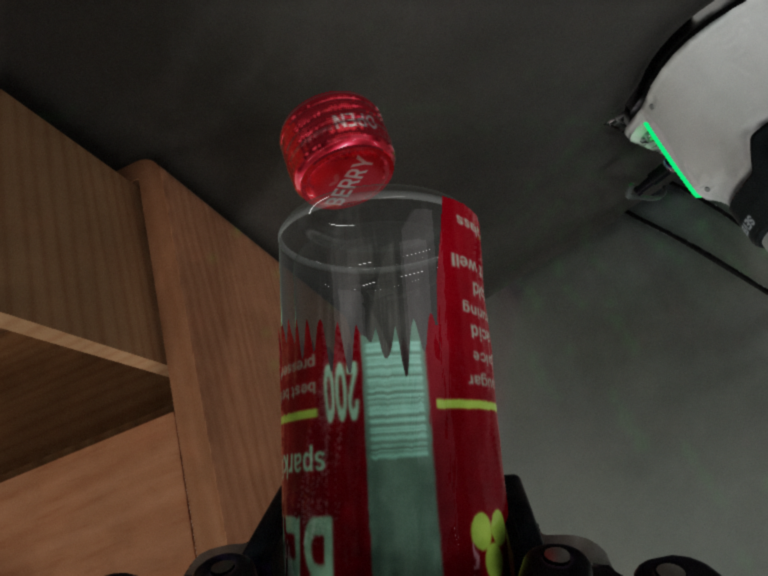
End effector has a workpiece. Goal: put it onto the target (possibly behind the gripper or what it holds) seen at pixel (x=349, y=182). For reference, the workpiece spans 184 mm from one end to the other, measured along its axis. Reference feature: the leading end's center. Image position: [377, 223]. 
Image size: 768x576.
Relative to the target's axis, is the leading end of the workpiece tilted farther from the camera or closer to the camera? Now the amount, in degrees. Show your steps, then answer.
If it were straight, the workpiece would be seen about 60° from end-on
It's seen about 66° from end-on
Its tail end leans 66 - 60 = 6° farther from the camera, so its leading end points closer to the camera
Final answer: closer, 6°

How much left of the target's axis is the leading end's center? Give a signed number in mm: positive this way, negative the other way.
-3.5

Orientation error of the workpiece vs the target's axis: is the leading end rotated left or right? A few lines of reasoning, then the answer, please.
Leading end at [377, 223]
50 mm back along its center line: [388, 408]
If it were straight, that would be at [439, 395]
The difference has a component of 53.7 px left
At about 4.11 px/mm, that's 53.7 / 4.11 = 13.1 mm
Its tail end leans asin(13.1 / 50) = 15° that way, so its leading end points right
Final answer: right

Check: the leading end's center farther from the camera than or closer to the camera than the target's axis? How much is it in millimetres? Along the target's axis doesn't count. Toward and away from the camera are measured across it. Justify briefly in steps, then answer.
Leading end at [377, 223], target at [349, 182]
Gap along the axis ≈ 6.5 mm
Pushed straight on, it lands at [370, 204]
Its miss has a component of 27.3 px farther from the camera
Scale that way ≈ 2.08 px/mm
Offset = 27.3 / 2.08 = 13.1 mm
Final answer: farther, 13.1 mm
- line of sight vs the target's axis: 55°
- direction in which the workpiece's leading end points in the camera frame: [-0.06, -0.95, 0.30]
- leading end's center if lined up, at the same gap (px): [356, 203]
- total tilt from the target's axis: 16°
